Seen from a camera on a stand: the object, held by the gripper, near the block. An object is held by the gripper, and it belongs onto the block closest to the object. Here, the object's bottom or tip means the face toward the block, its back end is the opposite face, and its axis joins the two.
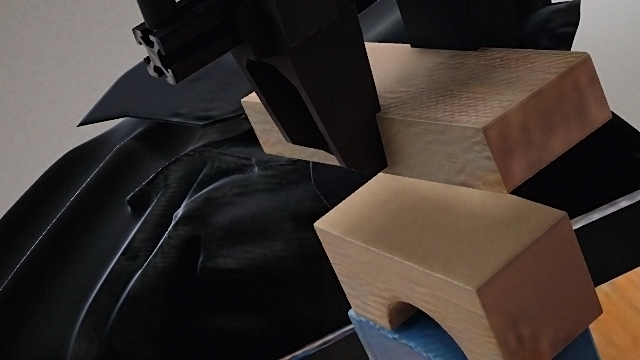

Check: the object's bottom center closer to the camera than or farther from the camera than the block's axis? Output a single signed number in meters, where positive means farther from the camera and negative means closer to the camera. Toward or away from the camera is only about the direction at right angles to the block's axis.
-0.017
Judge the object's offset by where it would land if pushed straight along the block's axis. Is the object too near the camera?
Yes
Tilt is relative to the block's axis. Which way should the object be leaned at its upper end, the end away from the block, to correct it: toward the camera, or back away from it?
Toward the camera
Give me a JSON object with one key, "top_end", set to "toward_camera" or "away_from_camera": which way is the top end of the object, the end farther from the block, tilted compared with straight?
{"top_end": "away_from_camera"}
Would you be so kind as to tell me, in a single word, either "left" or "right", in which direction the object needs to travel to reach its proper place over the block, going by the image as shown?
left
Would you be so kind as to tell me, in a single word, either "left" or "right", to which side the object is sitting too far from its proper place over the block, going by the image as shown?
right
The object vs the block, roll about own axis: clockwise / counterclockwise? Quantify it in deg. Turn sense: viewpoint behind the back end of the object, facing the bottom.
0.0°
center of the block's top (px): [433, 217]
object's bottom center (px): [422, 137]
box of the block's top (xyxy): [309, 156, 570, 290]
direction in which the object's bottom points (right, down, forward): [0.39, 0.86, 0.34]
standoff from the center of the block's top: 0.029 m
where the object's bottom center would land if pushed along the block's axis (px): [466, 245]
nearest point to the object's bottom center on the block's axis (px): [389, 113]
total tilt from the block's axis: 8.2°
